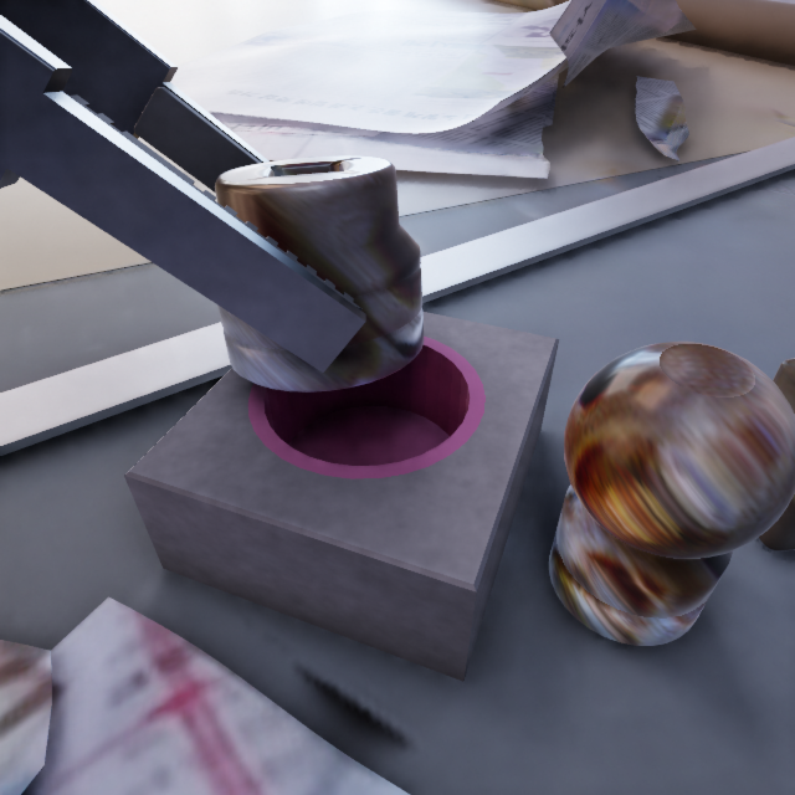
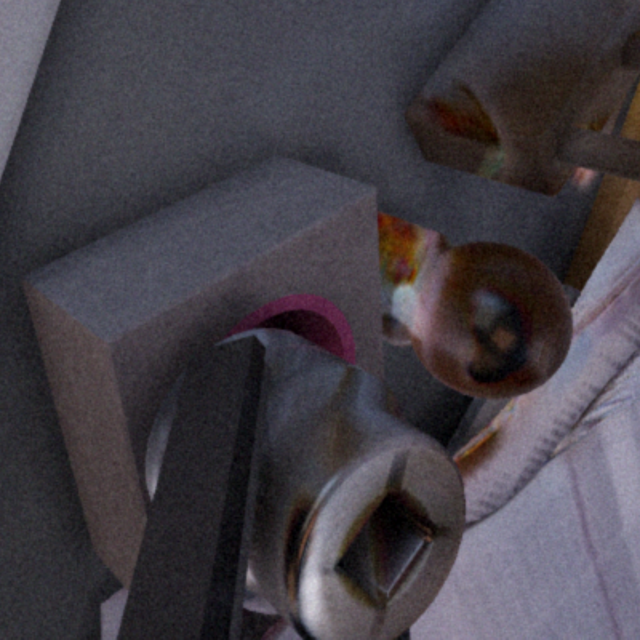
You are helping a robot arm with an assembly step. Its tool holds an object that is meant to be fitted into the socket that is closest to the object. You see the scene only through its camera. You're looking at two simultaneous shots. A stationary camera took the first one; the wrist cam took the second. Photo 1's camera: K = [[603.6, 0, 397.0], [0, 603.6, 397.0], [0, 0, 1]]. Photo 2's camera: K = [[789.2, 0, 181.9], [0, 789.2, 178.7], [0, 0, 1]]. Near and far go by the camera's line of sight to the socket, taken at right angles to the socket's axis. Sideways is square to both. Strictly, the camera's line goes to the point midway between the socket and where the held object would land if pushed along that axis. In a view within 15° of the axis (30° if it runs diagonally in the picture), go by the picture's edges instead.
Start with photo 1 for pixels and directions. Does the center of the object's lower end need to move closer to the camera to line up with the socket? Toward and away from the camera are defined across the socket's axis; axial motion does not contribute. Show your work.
Photo 1: leading end at (328, 348), socket at (367, 392)
Photo 2: leading end at (245, 435), socket at (271, 411)
Let g be the gap along the axis, d the offset away from photo 1's camera, and s the offset to the right in photo 1
s ≈ -7.9 mm
In photo 1 it looks 10.2 mm out along the axis: 0.78 g + 0.63 d + 0.02 s = 10.2
In photo 2 it looks -1.8 mm out along the axis: 0.82 g - 0.57 d + 0.08 s = -1.8
Solving: g = 5.4 mm, d = 9.8 mm
=> Yes
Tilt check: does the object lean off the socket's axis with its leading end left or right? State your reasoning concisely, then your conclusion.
Leading end at (328, 348)
30 mm back along its center line: (311, 210)
If it were straight, that would be at (316, 219)
The difference has a component of 5.8 px left
At about 5.14 px/mm, that's 5.8 / 5.14 = 1.1 mm
Its back end leans asin(1.1 / 30) = 2° that way, so its leading end points right
=> Right
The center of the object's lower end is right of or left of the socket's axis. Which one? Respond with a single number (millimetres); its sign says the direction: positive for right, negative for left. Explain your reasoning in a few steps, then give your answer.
Leading end at (328, 348), socket at (367, 392)
Gap along the axis ≈ 5.5 mm
Pushed straight in, it lands at (330, 367)
Its miss has a component of 35.4 px left
Scale that way ≈ 4.48 px/mm
Offset = 35.4 / 4.48 = 7.9 mm
=> -7.9
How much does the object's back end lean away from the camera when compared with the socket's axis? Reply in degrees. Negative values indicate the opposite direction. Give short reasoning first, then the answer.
Leading end at (328, 348)
30 mm back along its center line: (311, 210)
If it were straight, that would be at (316, 219)
The difference has a component of 11.3 px farther from the camera
At about 2.05 px/mm, that's 11.3 / 2.05 = 5.5 mm
Its back end leans asin(5.5 / 30) = 11° that way, so its leading end points closer to the camera
=> 11
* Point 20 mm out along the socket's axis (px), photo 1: (363, 313)
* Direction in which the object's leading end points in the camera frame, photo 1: [0.06, 0.87, 0.49]
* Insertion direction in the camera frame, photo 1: [0.00, 0.77, 0.64]
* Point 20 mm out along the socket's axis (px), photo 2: (346, 463)
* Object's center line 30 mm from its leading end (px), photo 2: (351, 520)
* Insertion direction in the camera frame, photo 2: [-0.61, -0.26, 0.75]
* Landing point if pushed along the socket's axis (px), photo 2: (226, 421)
